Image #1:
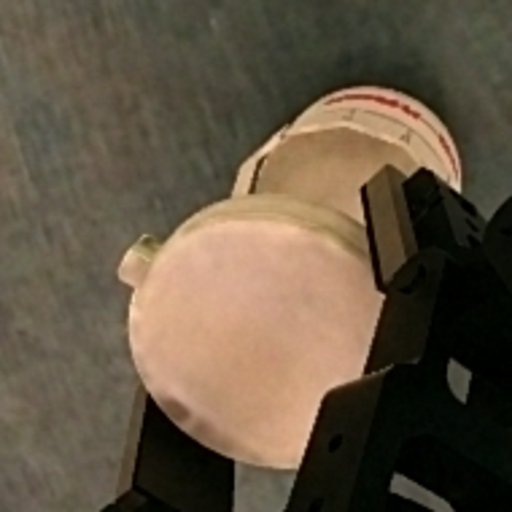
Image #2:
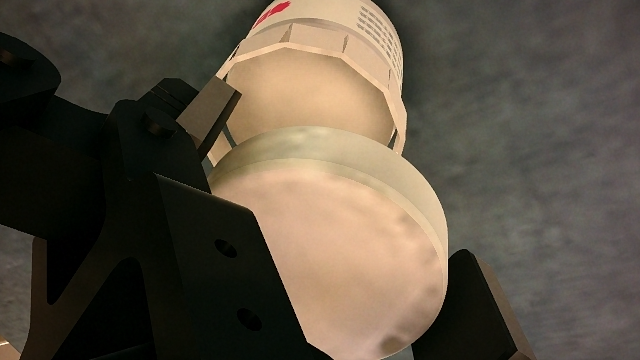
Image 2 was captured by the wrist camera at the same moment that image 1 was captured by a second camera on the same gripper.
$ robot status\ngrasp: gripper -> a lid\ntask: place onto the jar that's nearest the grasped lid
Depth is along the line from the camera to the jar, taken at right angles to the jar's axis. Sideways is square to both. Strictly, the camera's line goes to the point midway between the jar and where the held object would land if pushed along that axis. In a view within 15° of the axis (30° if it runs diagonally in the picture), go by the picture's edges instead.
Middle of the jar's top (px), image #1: (338, 234)
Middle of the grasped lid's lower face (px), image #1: (280, 320)
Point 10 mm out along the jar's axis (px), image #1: (330, 251)
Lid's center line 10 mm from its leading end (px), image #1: (269, 343)
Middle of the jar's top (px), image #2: (300, 141)
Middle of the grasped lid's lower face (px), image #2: (320, 233)
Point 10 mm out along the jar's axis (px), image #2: (292, 164)
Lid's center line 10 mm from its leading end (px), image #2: (312, 265)
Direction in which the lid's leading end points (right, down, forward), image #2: [0.17, -0.56, 0.81]
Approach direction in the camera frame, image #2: [0.14, -0.59, 0.80]
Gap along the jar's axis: 27.5 mm
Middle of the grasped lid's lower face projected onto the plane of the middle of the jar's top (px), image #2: (336, 160)
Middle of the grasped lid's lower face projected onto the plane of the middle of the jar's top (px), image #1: (310, 266)

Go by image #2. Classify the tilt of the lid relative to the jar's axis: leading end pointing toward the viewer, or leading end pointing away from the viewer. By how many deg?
Away, 1°

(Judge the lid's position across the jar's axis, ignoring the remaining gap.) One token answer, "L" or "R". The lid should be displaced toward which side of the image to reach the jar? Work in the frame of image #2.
L

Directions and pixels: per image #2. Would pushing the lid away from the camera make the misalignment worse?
Yes

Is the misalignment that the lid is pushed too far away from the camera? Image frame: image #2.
Yes

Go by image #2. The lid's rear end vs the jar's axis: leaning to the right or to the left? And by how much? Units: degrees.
Left, 2°
